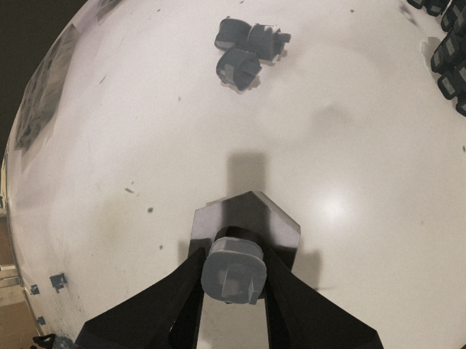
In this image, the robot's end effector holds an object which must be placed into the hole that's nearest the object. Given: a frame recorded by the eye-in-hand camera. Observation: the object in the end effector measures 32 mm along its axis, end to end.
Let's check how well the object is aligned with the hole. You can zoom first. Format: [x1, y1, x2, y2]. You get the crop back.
[150, 209, 290, 349]
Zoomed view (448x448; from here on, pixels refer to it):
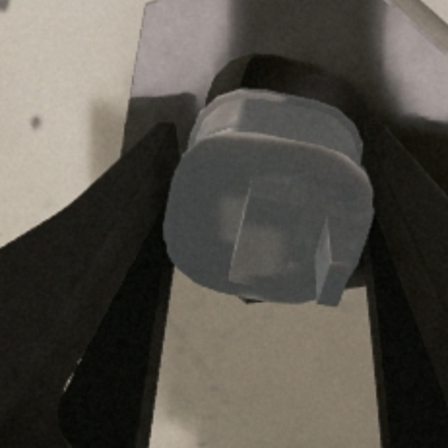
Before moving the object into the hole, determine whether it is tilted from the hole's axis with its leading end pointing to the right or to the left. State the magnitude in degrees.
Left, 15.6 degrees
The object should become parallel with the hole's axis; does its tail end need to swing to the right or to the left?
Left
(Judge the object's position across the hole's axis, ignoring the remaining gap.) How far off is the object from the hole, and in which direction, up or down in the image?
3.8 mm down
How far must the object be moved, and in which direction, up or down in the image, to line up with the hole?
3.8 mm up
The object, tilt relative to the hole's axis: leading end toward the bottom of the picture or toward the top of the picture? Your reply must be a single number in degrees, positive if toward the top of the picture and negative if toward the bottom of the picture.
7.7
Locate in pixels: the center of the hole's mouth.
(281, 141)
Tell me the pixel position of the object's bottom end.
(271, 170)
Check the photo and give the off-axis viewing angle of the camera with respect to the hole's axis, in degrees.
23.6 degrees
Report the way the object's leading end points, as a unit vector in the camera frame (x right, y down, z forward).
[0.05, -0.03, 1.00]
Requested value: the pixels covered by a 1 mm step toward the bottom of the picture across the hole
5.0
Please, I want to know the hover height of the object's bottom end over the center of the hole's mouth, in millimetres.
6.1 mm
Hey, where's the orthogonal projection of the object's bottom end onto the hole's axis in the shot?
(271, 151)
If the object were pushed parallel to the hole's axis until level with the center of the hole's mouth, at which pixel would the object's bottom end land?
(281, 160)
